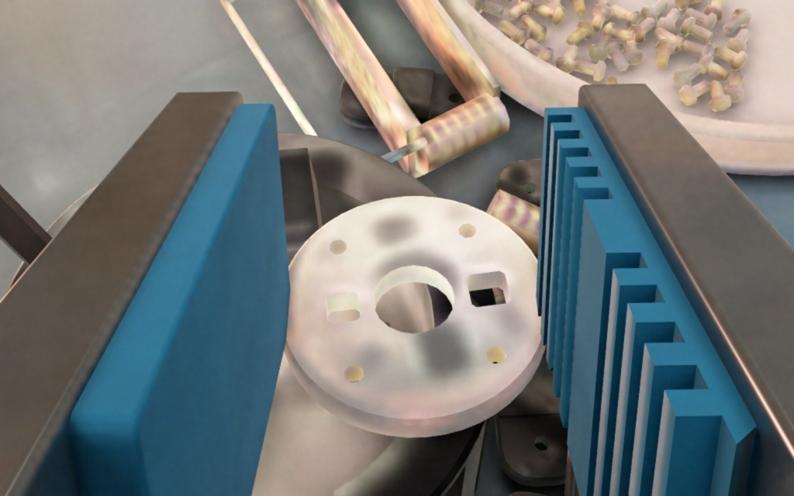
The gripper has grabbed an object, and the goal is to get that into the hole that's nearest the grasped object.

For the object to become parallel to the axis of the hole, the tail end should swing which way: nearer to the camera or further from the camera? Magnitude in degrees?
5.0° nearer
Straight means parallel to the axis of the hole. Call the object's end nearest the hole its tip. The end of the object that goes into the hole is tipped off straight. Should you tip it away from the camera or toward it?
away
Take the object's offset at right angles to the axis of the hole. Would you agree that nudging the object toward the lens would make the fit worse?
Yes
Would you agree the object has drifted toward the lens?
Yes
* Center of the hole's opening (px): (242, 328)
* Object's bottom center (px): (413, 314)
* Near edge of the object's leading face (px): (443, 434)
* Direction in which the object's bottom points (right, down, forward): [0.03, 0.60, 0.80]
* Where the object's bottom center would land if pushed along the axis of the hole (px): (414, 327)
